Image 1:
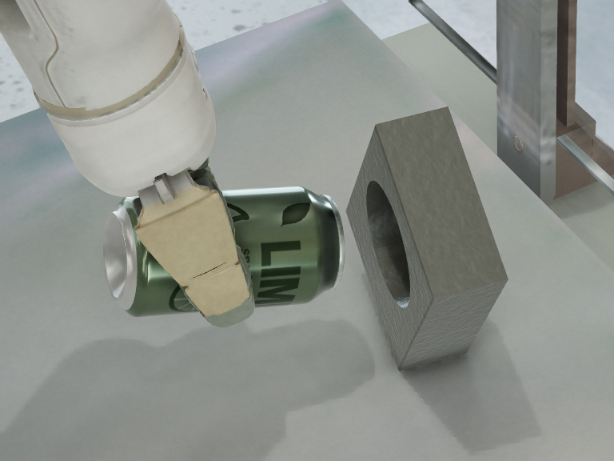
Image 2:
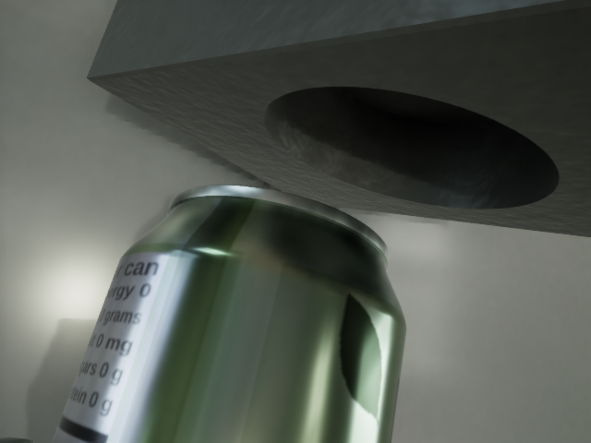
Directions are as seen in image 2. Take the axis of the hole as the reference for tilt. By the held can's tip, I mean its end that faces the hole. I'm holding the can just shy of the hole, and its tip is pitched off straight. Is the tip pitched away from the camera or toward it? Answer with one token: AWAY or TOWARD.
AWAY
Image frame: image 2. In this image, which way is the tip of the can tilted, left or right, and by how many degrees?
Left, 4.2 degrees
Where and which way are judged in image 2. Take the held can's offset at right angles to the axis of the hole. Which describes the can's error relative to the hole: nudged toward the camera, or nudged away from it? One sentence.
It's nudged toward the camera.
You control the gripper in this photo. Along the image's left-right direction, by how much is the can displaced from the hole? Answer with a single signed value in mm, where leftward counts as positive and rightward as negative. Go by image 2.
+23.2 mm
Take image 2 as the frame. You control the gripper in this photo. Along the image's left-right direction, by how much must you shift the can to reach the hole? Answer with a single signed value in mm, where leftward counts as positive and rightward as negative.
-23.2 mm
